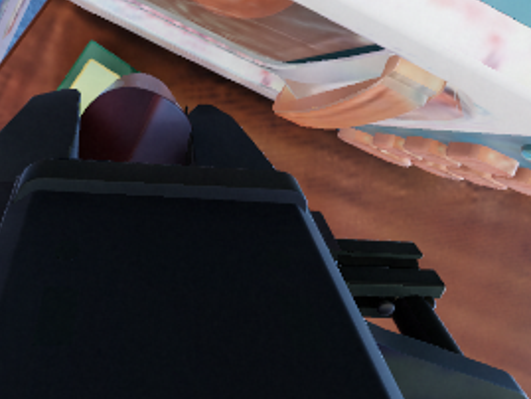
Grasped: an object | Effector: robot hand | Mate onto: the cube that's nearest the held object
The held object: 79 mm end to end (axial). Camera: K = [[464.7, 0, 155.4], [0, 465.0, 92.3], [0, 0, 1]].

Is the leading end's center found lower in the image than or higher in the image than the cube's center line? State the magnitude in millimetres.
higher, 0.3 mm
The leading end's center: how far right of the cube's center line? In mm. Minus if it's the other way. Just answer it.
12.4
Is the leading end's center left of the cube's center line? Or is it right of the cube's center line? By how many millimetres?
right, 12.4 mm
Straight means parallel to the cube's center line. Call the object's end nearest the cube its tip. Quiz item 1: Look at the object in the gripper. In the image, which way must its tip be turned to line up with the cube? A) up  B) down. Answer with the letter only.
B
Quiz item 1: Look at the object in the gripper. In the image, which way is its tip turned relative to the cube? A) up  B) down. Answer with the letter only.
A
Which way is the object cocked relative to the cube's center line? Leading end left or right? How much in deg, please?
right, 7.8°
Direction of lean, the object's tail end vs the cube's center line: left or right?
left
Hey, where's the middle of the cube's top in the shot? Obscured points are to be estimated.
[102, 110]
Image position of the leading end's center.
[138, 110]
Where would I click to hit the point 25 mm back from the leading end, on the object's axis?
[136, 119]
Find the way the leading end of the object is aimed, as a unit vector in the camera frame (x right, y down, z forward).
[-0.02, -0.08, 1.00]
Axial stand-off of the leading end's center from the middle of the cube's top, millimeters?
Unclear from nearly end-on: about 0 to 14 mm. A look from the side would help.
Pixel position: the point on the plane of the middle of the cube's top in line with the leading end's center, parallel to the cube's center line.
[135, 109]
